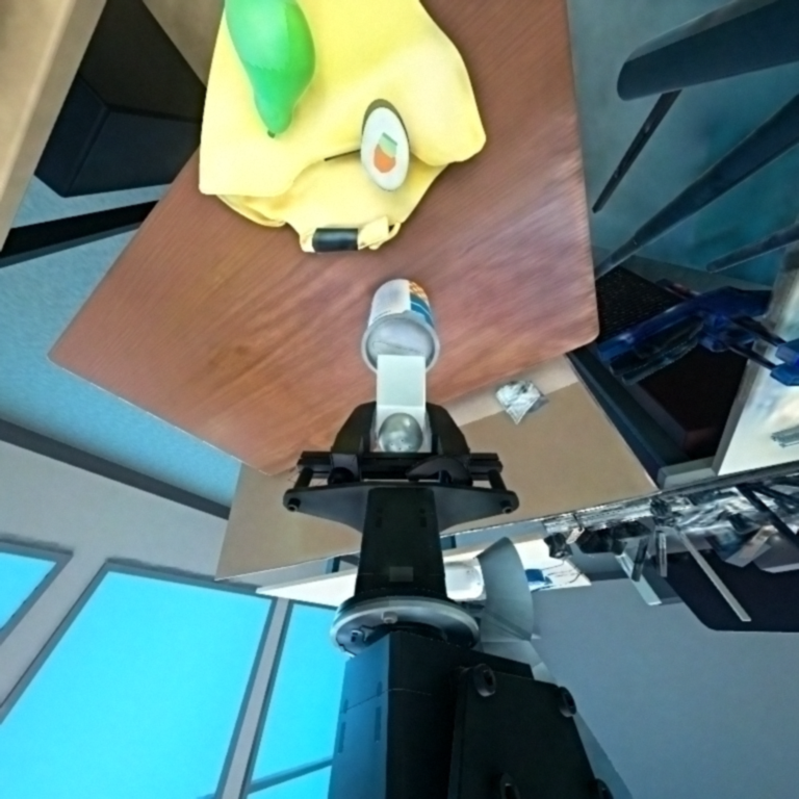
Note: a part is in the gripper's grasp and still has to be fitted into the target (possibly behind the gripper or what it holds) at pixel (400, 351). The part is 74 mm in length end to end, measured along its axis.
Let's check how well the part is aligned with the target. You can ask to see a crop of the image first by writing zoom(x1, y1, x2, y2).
zoom(270, 270, 500, 500)
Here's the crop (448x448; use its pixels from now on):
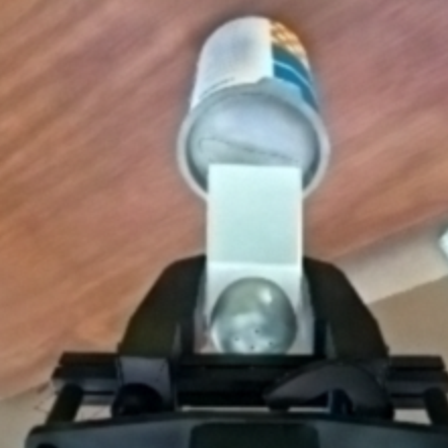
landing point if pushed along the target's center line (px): (253, 163)
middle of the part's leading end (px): (253, 205)

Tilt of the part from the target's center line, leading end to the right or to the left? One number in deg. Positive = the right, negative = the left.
0

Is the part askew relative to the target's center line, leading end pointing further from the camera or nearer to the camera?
further
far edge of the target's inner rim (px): (252, 209)
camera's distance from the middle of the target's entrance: 21.8 cm
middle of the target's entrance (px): (252, 157)
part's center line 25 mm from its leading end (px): (253, 242)
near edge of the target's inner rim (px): (253, 94)
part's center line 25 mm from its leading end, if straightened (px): (252, 249)

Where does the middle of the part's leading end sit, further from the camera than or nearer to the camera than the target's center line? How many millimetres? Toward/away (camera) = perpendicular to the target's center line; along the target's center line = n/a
3 mm further

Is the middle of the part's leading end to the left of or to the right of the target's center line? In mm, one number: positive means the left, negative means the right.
0
